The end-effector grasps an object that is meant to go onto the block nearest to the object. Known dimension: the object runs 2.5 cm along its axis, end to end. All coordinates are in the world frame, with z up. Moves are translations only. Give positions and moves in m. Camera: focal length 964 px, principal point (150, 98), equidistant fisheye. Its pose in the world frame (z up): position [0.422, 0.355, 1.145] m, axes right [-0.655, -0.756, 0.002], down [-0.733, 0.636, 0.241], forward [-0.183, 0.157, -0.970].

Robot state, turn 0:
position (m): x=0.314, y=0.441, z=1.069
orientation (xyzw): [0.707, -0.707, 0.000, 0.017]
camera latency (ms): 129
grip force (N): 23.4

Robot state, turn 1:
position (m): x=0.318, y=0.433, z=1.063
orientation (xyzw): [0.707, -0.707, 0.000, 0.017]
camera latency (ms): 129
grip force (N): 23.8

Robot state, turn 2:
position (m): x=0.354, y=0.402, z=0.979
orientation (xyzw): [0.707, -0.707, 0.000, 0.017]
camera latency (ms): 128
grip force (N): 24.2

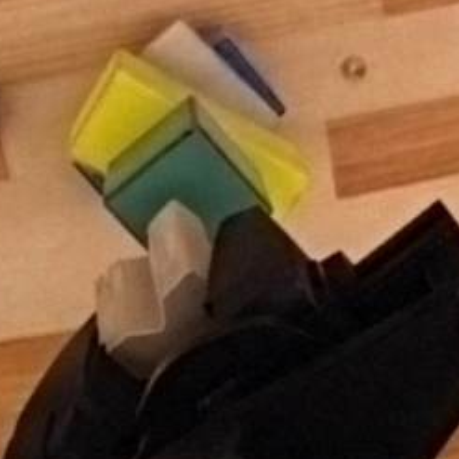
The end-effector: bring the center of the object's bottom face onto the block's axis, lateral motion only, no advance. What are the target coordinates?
x=0.352, y=0.399, z=0.979
